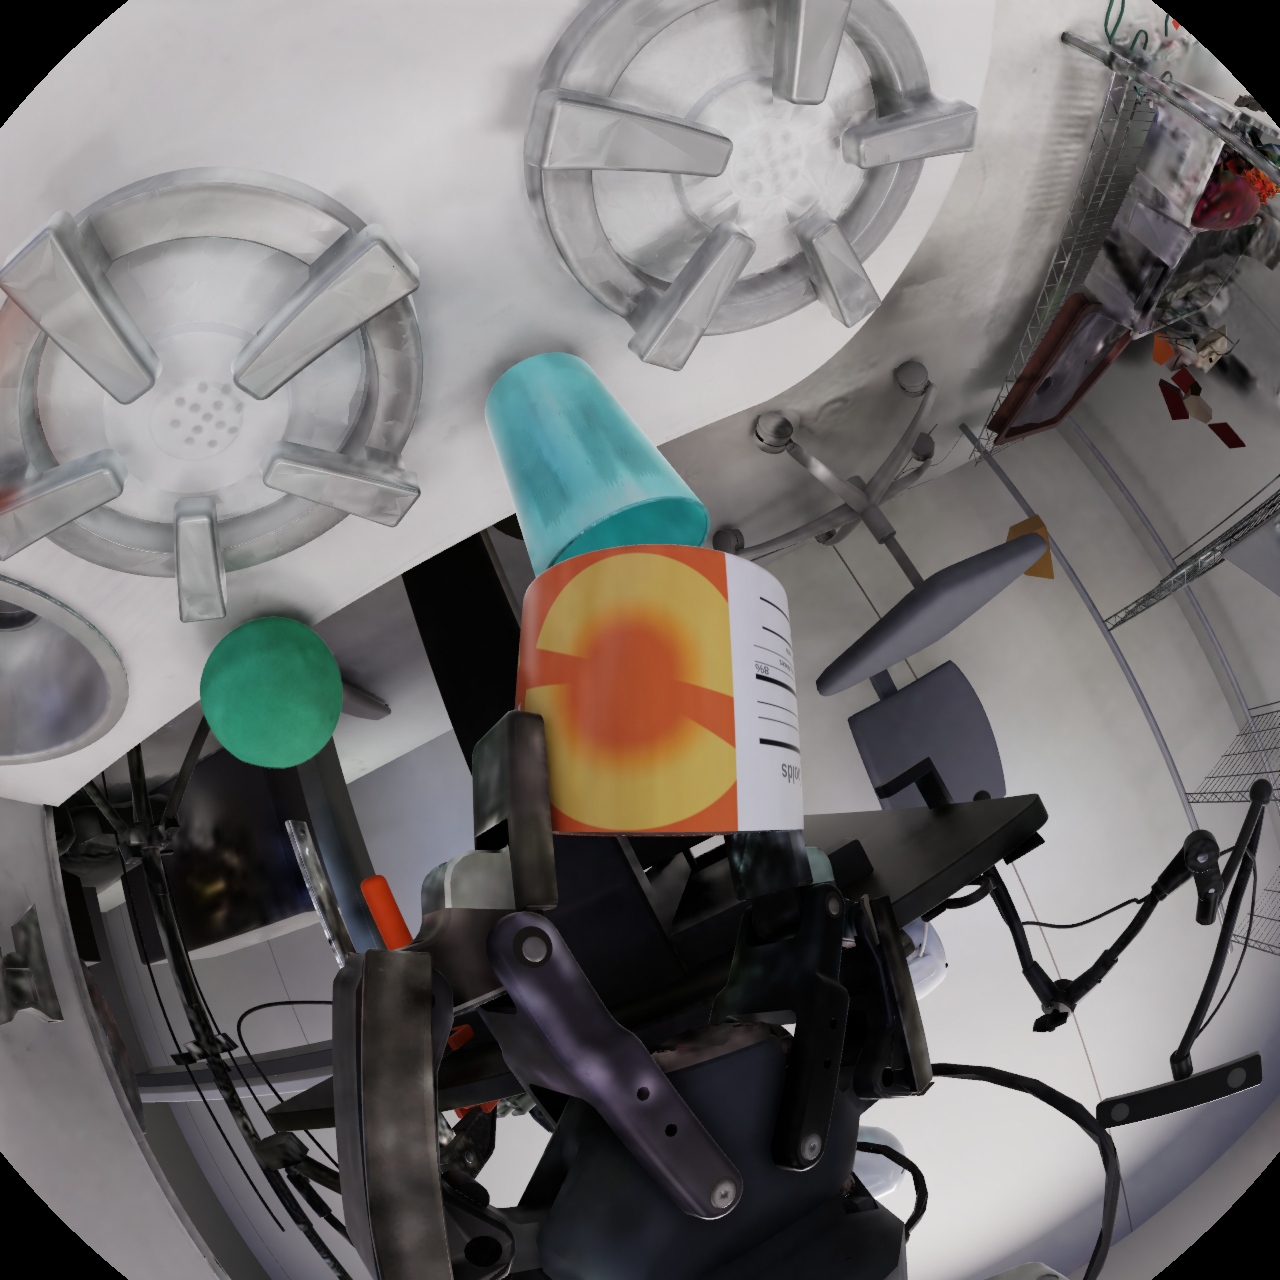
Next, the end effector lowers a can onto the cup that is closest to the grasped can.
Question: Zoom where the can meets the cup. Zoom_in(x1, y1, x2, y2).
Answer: zoom_in(480, 450, 1030, 1000)
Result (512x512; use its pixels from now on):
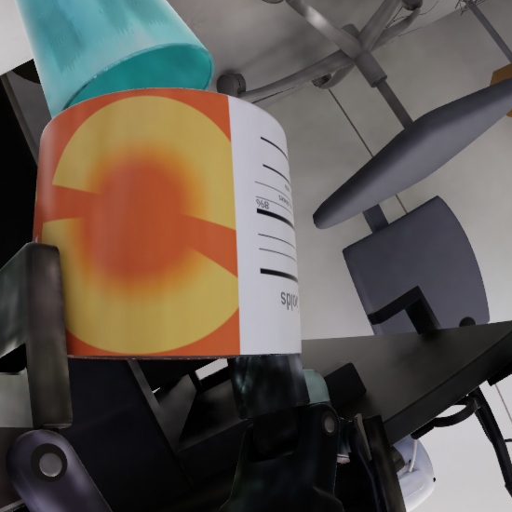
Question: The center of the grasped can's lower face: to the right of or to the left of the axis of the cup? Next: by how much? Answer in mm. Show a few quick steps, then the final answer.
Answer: Leading end at (163,146), cup at (138,104)
Gap along the axis ≈ 15.0 mm
Pushed straight on, it lands at (139,102)
Its miss has a component of 1.7 px right
Scale that way ≈ 3.59 px/mm
Offset = 1.7 / 3.59 = 0.5 mm
Final answer: 0.5 mm right
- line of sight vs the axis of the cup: 63 degrees
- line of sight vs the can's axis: 66 degrees
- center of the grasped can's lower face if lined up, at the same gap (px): (162,148)
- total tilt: 26 degrees
